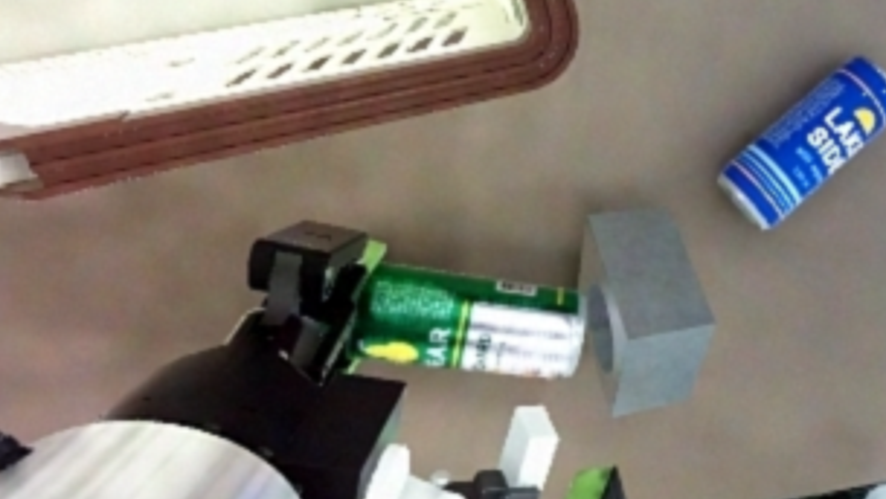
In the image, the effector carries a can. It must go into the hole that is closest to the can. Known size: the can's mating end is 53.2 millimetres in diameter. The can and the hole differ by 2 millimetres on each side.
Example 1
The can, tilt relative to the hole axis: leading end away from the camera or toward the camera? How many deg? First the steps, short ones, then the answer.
If it were straight, the can would be seen about 80° from end-on
It's seen about 83° from end-on
Its back end leans 83 - 80 = 3° away from the camera, so its leading end points toward the camera
=> 3° toward
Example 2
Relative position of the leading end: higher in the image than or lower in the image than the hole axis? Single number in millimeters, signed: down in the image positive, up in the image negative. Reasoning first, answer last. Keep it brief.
Leading end at (578, 335), hole at (600, 328)
Gap along the axis ≈ 12.9 mm
Pushed straight in, it lands at (600, 331)
Its miss has a component of 3.0 px down in the image
Scale that way ≈ 1.63 px/mm
Offset = 3.0 / 1.63 = 1.8 mm
=> +1.8
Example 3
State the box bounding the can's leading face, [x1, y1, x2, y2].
[570, 296, 587, 375]
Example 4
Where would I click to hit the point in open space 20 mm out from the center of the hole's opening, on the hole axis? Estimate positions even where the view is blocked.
(566, 334)
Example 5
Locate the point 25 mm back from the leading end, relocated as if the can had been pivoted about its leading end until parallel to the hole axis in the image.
(535, 343)
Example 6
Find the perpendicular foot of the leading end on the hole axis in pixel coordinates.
(578, 332)
